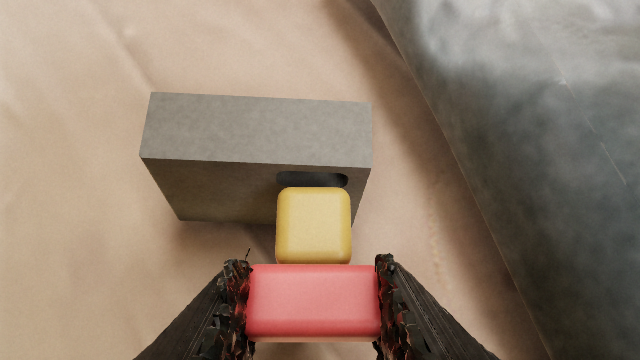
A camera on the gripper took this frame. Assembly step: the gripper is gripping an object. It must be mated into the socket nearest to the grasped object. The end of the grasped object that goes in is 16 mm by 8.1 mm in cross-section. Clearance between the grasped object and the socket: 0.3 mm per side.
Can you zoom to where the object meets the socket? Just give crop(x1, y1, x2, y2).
crop(140, 40, 460, 360)
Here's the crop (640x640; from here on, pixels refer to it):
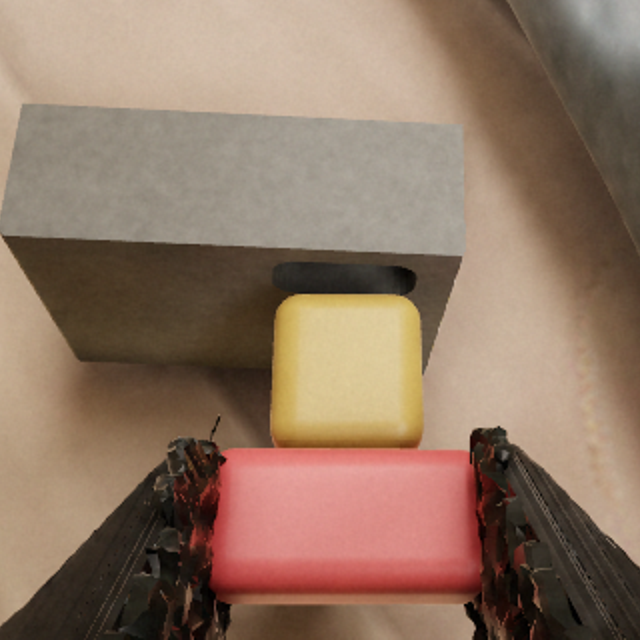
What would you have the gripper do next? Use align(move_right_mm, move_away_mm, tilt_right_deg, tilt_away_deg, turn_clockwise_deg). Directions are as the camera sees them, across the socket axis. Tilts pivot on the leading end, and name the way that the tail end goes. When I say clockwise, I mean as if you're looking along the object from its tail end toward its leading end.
align(-0.5, 1.8, -2, 4, 2)
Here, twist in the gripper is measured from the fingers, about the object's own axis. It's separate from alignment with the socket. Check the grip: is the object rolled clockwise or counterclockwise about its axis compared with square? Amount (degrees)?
Clockwise, 1°
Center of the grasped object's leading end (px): (347, 301)
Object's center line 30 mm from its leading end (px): (347, 574)
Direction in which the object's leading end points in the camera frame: [-0.01, -0.88, 0.47]
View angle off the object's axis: 63°
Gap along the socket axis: 3 mm
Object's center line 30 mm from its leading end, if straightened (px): (338, 578)
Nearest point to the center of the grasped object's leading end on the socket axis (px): (342, 307)
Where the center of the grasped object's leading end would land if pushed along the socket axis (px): (348, 273)
